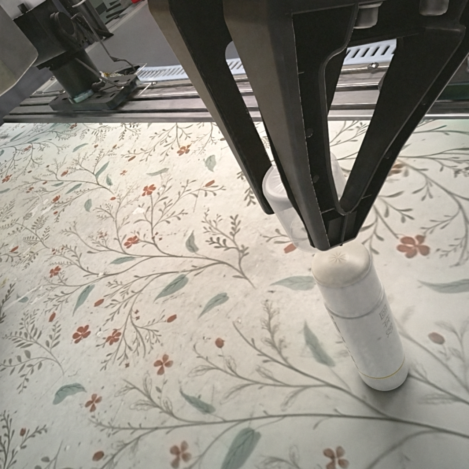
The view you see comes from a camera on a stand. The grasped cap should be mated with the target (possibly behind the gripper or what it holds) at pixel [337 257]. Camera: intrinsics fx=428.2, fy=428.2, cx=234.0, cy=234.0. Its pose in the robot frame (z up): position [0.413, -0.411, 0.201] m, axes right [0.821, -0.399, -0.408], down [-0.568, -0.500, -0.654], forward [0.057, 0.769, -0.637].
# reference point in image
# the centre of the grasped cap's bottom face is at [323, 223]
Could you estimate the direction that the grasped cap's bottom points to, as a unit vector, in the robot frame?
[0.06, -0.01, -1.00]
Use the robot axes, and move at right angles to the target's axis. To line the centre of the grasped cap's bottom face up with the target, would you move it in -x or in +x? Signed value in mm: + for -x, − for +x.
0
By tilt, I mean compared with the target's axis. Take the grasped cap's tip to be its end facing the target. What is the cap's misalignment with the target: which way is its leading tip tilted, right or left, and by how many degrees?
Right, 3.3 degrees
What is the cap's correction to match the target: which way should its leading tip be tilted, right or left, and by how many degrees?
Left, 3.3 degrees
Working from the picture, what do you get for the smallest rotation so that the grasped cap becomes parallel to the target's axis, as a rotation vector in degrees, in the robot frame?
[1, 3, 0]
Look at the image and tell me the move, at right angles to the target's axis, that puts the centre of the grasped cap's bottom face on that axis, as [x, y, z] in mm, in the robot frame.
[0.0, -0.3, 0.0]
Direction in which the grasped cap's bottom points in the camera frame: [0.46, 0.63, 0.63]
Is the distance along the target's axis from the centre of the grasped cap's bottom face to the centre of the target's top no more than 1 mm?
No
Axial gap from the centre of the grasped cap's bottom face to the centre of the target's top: 19 mm
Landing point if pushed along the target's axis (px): [337, 257]
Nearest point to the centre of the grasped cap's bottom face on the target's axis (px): [324, 223]
